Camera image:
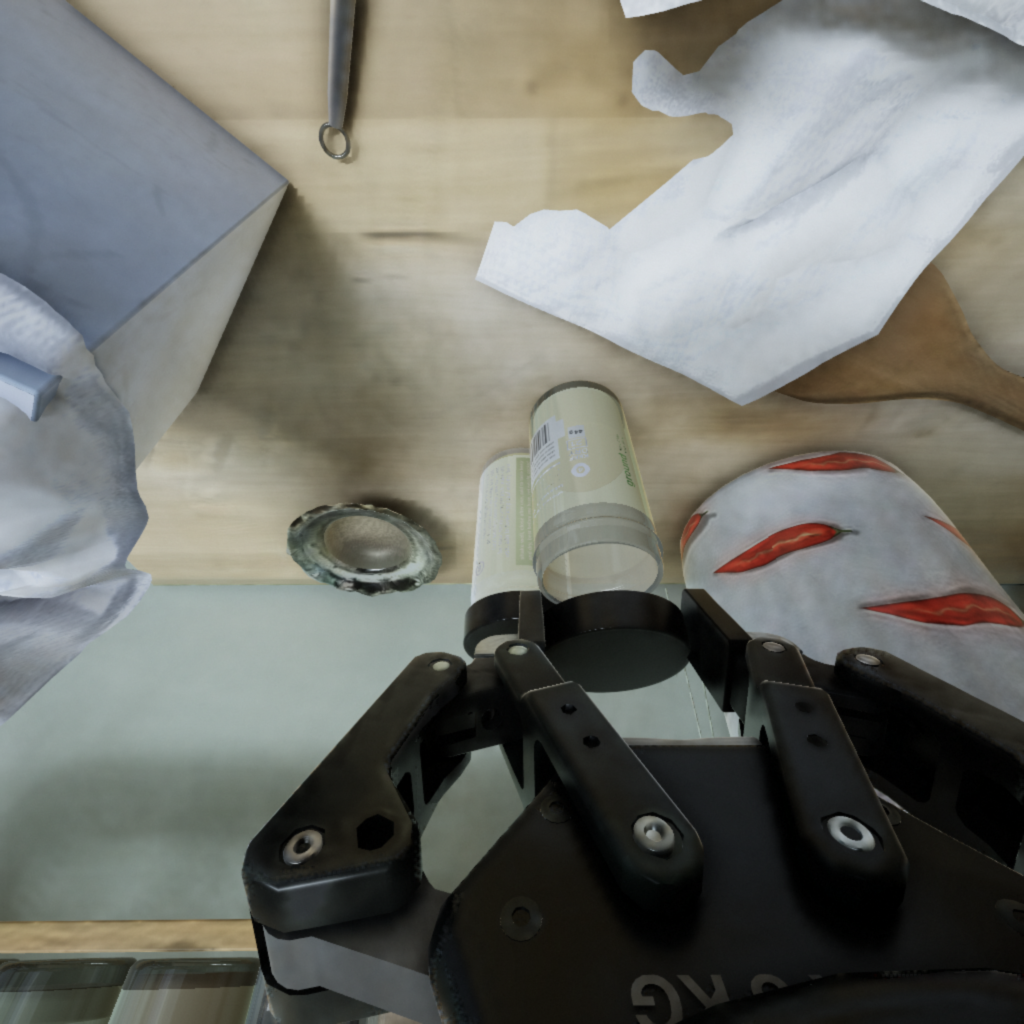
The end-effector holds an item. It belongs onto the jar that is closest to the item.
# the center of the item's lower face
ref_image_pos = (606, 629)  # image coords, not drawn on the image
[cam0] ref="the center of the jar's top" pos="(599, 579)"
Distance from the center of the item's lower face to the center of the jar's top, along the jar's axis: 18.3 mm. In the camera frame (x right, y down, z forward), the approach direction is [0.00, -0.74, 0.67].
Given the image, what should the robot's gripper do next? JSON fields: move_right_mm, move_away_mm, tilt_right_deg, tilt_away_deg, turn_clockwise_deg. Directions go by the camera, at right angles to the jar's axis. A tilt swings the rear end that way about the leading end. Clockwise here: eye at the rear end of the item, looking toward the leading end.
{"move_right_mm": 0.1, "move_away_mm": -3.8, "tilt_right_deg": 0, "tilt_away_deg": -1, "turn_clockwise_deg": 0}
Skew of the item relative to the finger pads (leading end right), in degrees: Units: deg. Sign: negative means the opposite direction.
0
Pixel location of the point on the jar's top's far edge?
(604, 611)
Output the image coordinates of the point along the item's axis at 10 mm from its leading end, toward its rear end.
(611, 656)
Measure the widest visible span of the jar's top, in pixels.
129
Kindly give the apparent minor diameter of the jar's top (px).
71
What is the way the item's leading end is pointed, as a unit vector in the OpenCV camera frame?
[-0.01, -0.75, 0.66]
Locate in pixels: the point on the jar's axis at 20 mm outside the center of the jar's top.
(607, 628)
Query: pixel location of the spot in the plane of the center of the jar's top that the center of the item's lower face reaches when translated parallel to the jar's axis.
(600, 585)
